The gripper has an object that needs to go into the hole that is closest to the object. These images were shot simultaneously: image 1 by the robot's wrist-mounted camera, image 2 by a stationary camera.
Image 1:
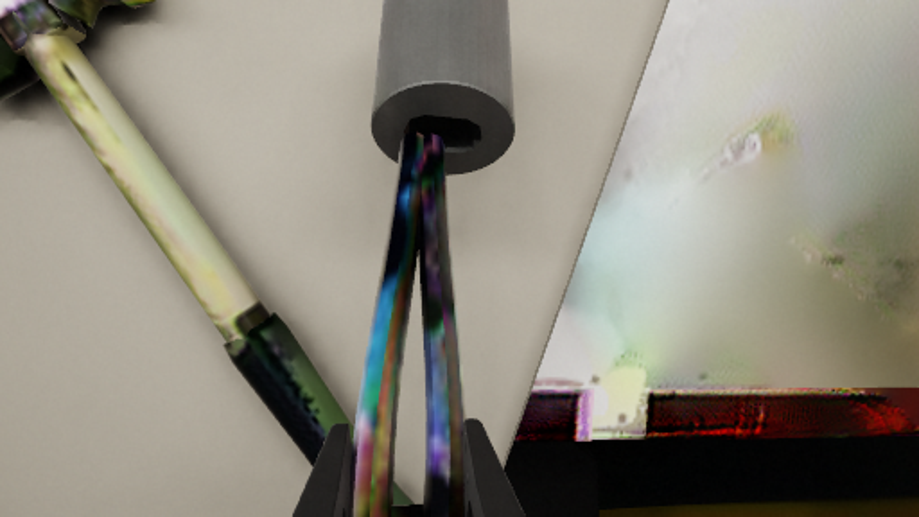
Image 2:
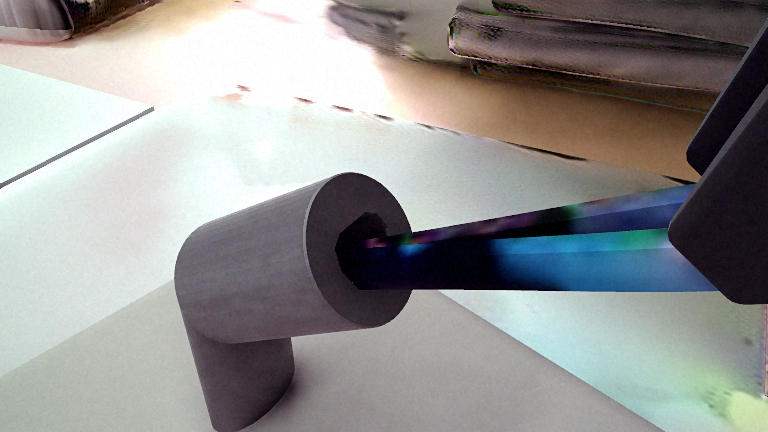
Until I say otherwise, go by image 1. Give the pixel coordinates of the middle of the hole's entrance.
(443, 135)
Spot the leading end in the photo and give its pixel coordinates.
(422, 143)
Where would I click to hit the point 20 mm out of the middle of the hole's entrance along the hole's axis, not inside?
(441, 198)
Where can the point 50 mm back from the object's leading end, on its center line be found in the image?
(415, 326)
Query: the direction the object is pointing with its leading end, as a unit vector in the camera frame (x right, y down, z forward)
[0.01, -0.94, 0.33]
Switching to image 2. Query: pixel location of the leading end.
(363, 265)
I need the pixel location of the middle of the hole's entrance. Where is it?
(366, 248)
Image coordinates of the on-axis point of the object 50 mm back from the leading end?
(565, 246)
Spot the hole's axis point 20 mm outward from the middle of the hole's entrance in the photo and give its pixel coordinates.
(429, 233)
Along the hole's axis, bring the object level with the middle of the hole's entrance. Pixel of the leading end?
(357, 266)
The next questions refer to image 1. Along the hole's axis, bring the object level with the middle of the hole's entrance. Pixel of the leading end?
(422, 137)
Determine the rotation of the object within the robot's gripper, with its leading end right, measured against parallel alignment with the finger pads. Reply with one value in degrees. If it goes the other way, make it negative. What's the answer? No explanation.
3
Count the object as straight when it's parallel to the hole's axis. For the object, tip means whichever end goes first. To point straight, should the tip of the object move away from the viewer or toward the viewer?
away
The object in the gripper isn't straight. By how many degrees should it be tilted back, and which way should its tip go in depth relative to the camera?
6°, tip away from the camera
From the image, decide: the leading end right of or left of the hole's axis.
left
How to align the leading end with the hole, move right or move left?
right
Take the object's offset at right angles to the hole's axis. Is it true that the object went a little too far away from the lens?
Yes
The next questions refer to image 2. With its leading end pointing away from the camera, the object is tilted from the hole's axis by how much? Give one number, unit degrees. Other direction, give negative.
-3
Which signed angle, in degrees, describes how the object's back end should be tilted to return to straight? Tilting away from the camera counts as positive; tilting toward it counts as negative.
-3°
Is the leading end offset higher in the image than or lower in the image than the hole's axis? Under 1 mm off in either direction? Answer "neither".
lower
